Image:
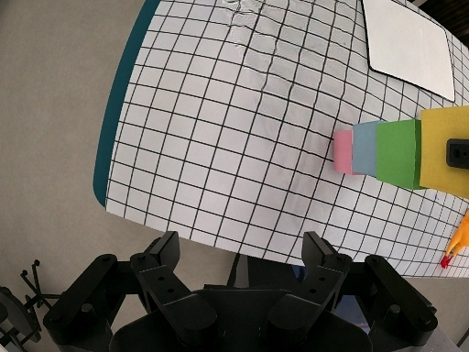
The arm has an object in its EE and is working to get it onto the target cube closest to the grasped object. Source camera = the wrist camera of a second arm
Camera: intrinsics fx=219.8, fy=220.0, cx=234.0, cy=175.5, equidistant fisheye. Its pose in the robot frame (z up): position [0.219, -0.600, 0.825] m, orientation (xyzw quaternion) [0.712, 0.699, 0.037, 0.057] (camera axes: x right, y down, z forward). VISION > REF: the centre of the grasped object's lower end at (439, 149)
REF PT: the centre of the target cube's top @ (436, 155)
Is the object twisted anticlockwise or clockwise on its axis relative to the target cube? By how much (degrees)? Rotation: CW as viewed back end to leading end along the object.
anticlockwise, 1°

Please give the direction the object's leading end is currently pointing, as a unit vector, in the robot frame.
[-0.02, -0.08, -1.00]

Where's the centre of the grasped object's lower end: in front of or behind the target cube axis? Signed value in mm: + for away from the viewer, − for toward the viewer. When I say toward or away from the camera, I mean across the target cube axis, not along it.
-2.6

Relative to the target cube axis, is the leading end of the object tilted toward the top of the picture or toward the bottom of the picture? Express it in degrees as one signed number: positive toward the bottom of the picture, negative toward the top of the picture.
-1

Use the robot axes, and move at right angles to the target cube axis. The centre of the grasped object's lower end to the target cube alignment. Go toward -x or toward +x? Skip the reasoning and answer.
+x

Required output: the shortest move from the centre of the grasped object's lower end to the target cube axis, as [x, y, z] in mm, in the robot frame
[7.2, 2.5, 0.0]

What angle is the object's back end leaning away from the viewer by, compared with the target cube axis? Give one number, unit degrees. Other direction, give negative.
5

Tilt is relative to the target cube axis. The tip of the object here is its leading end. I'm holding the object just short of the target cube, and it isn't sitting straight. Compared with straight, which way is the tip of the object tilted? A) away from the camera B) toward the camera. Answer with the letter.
B

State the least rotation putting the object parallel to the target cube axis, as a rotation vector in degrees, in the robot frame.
[5, -1, 0]

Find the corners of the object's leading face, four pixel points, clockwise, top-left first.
(420, 109), (454, 117), (452, 181), (418, 186)

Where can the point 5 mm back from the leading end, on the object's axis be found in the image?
(443, 149)

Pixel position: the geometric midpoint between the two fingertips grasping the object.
(466, 153)

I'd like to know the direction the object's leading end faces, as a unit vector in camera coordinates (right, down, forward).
[-0.06, -0.15, 0.99]

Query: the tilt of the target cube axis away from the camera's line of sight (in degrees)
51°

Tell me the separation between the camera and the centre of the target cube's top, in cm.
26.5 cm

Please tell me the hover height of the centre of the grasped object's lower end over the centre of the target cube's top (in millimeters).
7.8 mm

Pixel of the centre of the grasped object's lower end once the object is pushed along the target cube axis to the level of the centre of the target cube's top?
(434, 148)

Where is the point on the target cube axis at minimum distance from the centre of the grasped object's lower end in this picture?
(441, 156)

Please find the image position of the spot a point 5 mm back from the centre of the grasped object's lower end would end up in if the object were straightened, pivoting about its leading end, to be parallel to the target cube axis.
(443, 149)
